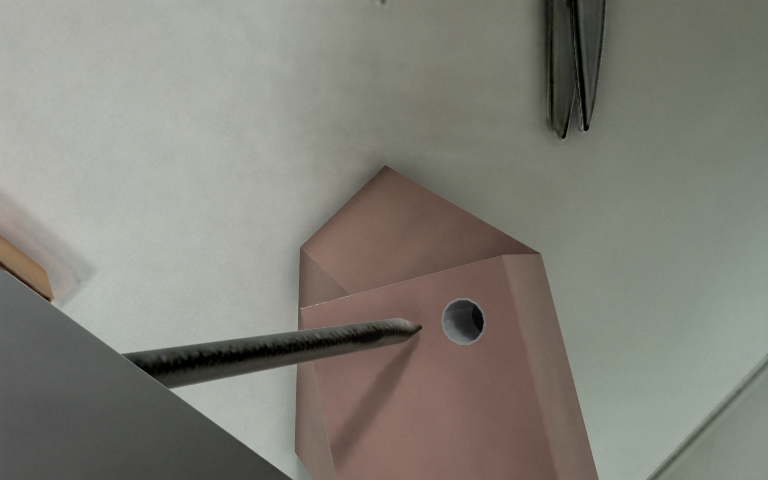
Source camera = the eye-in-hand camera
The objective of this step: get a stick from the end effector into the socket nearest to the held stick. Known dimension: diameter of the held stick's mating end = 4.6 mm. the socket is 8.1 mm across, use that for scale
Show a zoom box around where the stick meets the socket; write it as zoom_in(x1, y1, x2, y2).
zoom_in(340, 220, 530, 410)
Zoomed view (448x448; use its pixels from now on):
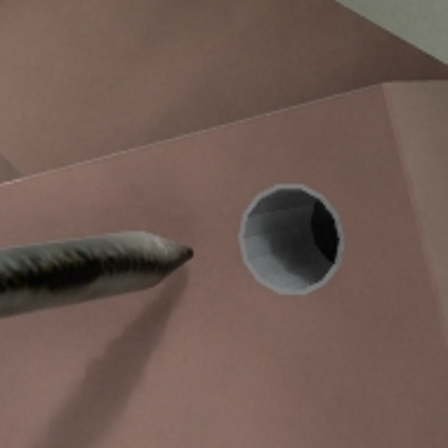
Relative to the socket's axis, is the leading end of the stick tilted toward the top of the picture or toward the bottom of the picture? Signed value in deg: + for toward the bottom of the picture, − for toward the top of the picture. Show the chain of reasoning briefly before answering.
Leading end at (188, 252)
20 mm back along its center line: (62, 273)
If it were straight, that would be at (63, 279)
The difference has a component of 6.4 px toward the top of the picture
At about 14.47 px/mm, that's 6.4 / 14.47 = 0.4 mm
Its rear end leans asin(0.4 / 20) = 1° that way, so its leading end points toward the bottom of the picture
Answer: 1
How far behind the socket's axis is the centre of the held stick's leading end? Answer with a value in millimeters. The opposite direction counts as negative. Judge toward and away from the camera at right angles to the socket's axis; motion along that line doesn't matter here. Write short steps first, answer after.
Leading end at (188, 252), socket at (290, 239)
Gap along the axis ≈ 2.0 mm
Pushed straight in, it lands at (199, 250)
Its miss has a component of 91.7 px away from the viewer
Scale that way ≈ 11.4 px/mm
Offset = 91.7 / 11.4 = 8.0 mm
Answer: 8.0
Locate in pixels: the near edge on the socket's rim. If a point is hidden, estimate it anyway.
(337, 228)
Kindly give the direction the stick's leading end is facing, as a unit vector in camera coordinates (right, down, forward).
[0.48, 0.03, 0.88]
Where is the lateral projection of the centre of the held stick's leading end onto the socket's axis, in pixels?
(280, 241)
